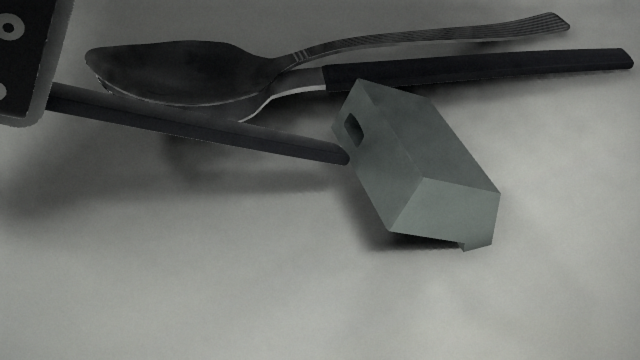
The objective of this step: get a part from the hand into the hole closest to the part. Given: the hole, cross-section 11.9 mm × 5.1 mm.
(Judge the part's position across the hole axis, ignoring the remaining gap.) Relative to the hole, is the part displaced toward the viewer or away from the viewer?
Away from the viewer
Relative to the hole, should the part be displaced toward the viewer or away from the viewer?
Toward the viewer
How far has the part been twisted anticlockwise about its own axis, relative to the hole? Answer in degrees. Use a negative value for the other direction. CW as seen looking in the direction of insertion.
+14
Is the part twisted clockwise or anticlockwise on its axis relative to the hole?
Anticlockwise
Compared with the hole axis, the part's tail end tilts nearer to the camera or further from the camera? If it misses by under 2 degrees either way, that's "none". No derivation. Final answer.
none
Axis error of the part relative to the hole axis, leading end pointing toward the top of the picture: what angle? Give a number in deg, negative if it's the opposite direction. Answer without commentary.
0
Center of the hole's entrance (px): (354, 129)
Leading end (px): (343, 154)
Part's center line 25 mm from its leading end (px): (264, 138)
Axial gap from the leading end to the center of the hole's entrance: 1 mm
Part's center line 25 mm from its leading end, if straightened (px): (264, 137)
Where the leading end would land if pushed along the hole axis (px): (346, 155)
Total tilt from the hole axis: 0 degrees
